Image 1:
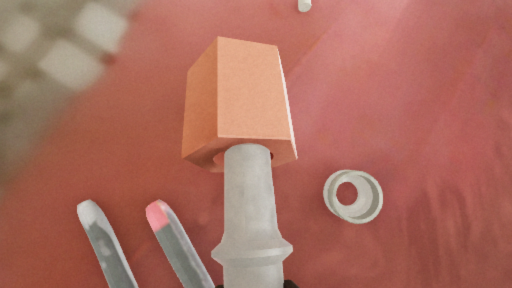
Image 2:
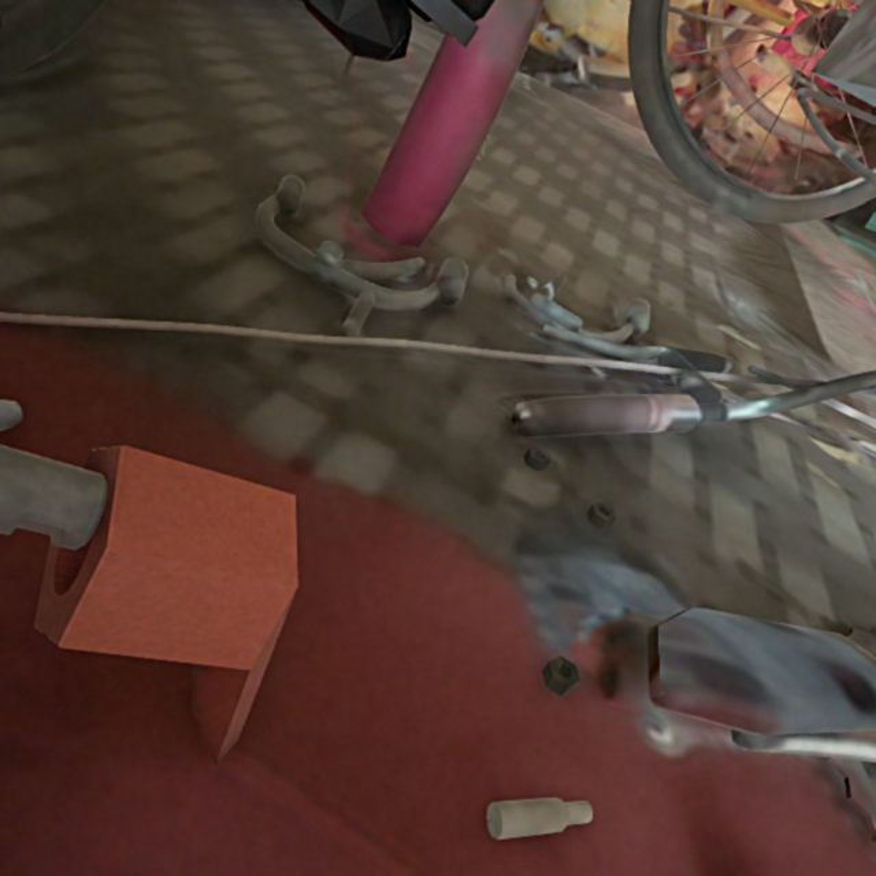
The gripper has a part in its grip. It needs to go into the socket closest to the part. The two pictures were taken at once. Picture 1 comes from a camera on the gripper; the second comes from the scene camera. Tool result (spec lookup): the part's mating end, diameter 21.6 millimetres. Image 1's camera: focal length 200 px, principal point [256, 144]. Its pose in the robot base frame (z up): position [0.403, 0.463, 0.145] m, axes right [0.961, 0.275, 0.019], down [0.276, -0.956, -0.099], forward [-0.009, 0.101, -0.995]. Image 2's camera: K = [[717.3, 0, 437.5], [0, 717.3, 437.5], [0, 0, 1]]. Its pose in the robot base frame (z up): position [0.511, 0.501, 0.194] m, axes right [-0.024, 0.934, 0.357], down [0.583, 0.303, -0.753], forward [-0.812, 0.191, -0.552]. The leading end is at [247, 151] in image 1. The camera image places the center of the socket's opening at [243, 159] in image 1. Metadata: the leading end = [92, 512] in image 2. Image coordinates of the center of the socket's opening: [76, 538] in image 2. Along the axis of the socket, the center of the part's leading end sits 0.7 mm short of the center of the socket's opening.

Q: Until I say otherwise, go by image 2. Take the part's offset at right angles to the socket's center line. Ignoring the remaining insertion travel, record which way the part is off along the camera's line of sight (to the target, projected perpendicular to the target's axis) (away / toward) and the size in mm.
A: Toward, 8.8 mm

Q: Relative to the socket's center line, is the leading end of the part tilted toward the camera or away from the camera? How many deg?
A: 1° away

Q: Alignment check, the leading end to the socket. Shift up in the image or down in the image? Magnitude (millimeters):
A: 6.1 mm down
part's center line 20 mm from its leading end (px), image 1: [250, 209]
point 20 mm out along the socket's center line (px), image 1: [246, 210]
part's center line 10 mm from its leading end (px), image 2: [41, 499]
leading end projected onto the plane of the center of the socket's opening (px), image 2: [95, 513]
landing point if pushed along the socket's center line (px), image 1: [247, 149]

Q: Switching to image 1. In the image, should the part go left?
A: Yes

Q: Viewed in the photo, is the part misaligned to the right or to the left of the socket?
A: Right
